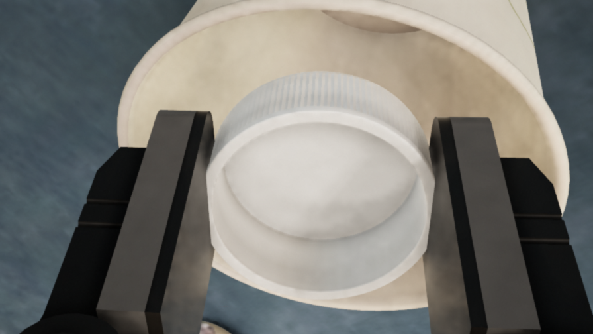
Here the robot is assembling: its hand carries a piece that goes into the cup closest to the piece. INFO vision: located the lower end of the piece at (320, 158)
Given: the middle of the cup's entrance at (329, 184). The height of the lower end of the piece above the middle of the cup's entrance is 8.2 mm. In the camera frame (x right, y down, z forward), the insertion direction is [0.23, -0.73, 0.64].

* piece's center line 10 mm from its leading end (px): (318, 199)
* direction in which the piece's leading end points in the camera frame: [0.09, -0.60, 0.80]
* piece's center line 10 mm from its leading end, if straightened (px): (307, 209)
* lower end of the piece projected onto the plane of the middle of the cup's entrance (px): (329, 121)
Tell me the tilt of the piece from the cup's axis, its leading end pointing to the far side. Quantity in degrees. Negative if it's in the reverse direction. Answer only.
12.5
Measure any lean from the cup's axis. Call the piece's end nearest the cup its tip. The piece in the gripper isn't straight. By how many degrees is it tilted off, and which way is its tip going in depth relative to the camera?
12.5°, tip away from the camera
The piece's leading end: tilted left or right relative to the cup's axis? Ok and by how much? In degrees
7.0° left
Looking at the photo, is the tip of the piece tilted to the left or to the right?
To the left.
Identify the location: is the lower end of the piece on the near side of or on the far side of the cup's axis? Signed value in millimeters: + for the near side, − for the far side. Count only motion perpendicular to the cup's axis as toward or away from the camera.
14.3
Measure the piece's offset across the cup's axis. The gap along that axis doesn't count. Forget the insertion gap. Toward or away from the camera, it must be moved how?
Away from the camera
